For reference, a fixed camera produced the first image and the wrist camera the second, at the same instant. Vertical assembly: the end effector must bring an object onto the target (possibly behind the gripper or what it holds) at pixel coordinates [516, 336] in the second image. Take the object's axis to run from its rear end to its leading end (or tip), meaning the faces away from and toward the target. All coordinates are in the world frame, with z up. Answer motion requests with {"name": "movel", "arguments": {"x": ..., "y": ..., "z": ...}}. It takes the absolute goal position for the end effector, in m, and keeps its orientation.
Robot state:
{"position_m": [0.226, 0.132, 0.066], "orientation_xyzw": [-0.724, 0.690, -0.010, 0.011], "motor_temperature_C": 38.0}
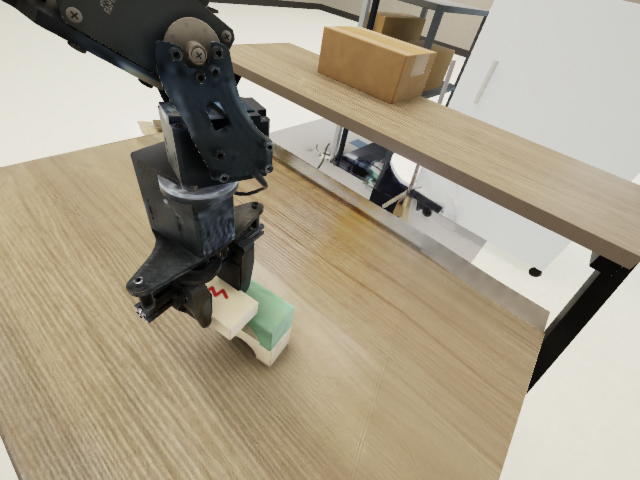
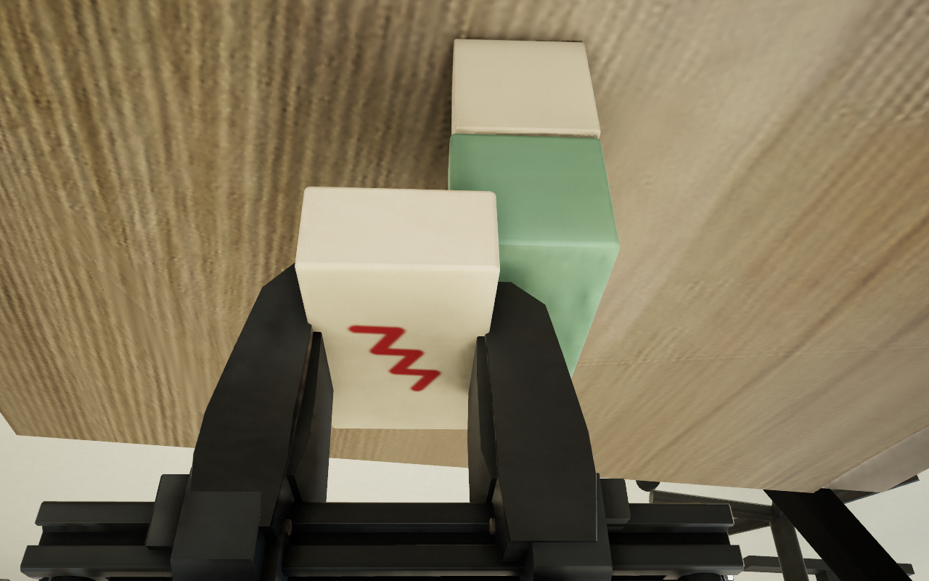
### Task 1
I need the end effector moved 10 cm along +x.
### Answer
{"name": "movel", "arguments": {"x": 0.326, "y": 0.132, "z": 0.066}}
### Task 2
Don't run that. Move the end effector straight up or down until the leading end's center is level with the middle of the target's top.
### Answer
{"name": "movel", "arguments": {"x": 0.226, "y": 0.132, "z": 0.064}}
